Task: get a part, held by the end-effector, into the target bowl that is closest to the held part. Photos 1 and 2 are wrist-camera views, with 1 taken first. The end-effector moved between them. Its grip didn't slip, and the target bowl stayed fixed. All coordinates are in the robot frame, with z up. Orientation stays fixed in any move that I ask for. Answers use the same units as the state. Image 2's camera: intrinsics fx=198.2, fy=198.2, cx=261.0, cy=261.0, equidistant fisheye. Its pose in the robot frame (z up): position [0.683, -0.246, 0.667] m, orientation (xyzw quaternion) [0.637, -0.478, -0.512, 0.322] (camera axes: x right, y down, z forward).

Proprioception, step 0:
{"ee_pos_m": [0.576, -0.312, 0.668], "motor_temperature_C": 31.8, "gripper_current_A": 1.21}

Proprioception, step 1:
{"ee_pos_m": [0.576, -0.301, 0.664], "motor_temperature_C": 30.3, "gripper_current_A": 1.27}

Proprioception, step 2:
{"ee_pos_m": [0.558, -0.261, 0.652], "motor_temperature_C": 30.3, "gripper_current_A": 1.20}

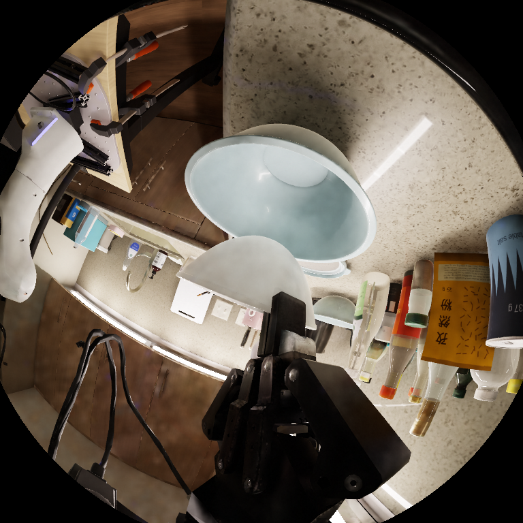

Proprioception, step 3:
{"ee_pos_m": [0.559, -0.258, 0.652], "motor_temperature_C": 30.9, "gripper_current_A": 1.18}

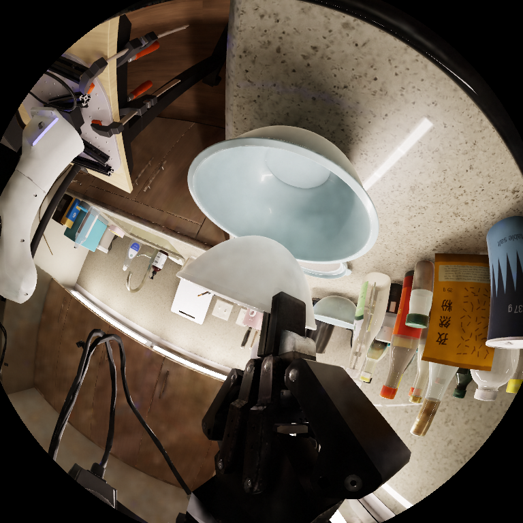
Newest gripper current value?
1.18 A

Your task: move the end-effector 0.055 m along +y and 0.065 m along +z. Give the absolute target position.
[0.559, -0.203, 0.717]
